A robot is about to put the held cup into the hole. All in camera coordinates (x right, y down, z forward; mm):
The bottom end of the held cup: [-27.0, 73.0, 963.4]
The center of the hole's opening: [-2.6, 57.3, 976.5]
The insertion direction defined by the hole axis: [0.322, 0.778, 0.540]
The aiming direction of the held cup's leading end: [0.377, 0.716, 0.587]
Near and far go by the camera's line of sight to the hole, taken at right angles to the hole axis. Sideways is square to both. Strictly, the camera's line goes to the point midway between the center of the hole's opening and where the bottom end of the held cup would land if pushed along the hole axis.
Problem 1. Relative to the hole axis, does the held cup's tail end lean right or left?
Left
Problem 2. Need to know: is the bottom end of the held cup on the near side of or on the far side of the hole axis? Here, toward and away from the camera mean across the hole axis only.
Near side
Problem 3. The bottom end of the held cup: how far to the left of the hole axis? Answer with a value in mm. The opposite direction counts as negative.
29
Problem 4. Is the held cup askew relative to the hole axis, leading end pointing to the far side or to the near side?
Far side
